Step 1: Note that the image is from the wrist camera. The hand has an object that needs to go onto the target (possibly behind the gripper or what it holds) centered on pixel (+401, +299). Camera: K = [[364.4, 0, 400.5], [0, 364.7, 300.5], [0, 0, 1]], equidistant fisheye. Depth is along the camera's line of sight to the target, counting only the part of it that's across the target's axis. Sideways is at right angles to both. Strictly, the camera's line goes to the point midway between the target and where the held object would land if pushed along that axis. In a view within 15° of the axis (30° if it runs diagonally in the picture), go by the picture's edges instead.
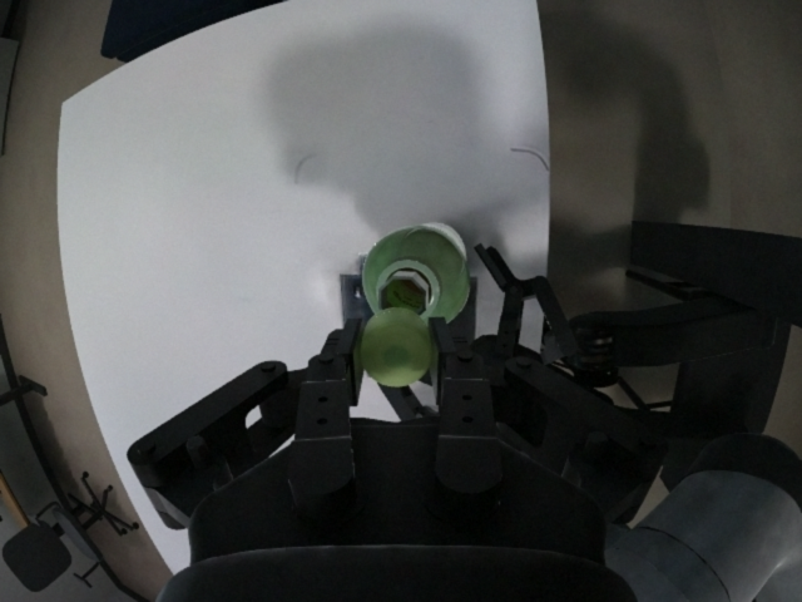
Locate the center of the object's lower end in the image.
(396, 339)
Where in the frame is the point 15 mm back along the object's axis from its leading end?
(396, 353)
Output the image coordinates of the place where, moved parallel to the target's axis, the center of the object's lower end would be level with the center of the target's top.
(401, 329)
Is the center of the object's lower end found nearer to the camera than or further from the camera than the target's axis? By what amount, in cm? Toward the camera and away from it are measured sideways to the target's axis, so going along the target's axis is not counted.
Further, 1.25 cm
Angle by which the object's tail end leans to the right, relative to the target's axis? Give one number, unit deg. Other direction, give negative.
10.1
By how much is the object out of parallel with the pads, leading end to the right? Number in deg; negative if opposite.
0.3
